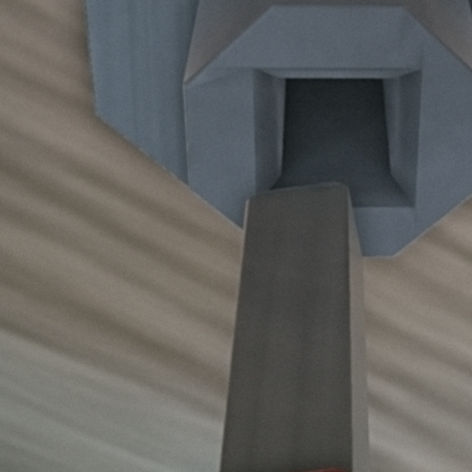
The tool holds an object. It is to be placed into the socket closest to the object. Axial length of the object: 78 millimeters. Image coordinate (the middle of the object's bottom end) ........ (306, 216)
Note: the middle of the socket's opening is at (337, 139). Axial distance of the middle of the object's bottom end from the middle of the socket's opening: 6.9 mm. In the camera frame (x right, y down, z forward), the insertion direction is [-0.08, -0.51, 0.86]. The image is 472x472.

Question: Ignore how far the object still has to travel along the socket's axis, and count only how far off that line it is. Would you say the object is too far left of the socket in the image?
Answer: Yes
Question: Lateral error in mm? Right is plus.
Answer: -2.4 mm
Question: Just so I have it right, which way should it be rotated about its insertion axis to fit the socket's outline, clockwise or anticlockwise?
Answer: Clockwise
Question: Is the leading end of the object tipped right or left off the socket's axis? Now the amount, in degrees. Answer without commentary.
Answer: 0°
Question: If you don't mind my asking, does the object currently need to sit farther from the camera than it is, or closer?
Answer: closer
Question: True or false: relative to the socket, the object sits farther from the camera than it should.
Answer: True
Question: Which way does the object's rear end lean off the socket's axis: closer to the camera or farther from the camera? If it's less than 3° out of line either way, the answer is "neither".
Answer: neither
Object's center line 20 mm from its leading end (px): (300, 402)
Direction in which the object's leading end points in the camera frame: [-0.07, -0.52, 0.85]
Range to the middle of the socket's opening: 10.1 cm
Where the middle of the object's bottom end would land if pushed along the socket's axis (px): (307, 167)
